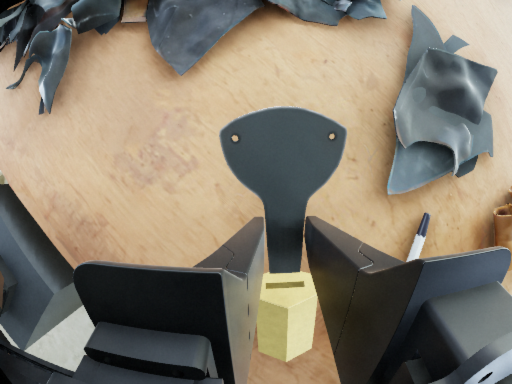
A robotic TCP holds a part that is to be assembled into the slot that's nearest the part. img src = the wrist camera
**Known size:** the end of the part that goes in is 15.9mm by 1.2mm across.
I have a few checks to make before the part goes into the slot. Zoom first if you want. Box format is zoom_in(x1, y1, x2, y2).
zoom_in(200, 150, 400, 350)
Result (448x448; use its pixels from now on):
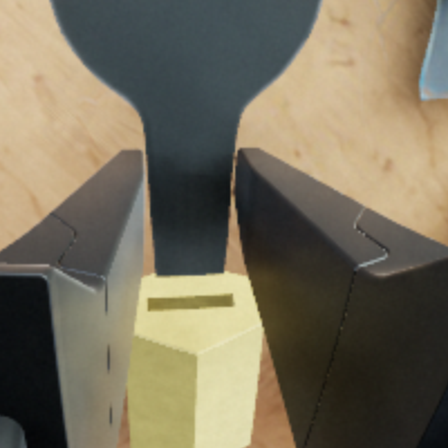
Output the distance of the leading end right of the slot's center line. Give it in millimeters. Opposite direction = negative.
-0.3
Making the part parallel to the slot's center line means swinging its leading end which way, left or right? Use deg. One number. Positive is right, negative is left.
0
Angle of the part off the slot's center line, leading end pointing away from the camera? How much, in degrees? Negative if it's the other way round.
3
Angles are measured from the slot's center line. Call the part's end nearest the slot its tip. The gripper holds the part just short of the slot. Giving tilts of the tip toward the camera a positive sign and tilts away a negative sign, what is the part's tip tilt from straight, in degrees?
-3°
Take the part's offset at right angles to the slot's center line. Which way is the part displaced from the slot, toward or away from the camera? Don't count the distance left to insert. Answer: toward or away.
toward
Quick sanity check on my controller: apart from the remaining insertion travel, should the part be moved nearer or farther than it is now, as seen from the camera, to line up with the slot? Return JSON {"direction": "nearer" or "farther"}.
{"direction": "farther"}
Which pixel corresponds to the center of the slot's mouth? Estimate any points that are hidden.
[190, 302]
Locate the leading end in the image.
[189, 274]
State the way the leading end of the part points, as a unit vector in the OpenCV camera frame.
[0.05, 0.94, 0.35]
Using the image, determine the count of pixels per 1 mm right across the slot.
4.5
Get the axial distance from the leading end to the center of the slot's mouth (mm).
11.0
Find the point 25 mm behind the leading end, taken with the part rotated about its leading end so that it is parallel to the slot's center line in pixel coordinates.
[189, 165]
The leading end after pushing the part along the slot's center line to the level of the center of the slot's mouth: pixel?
[189, 315]
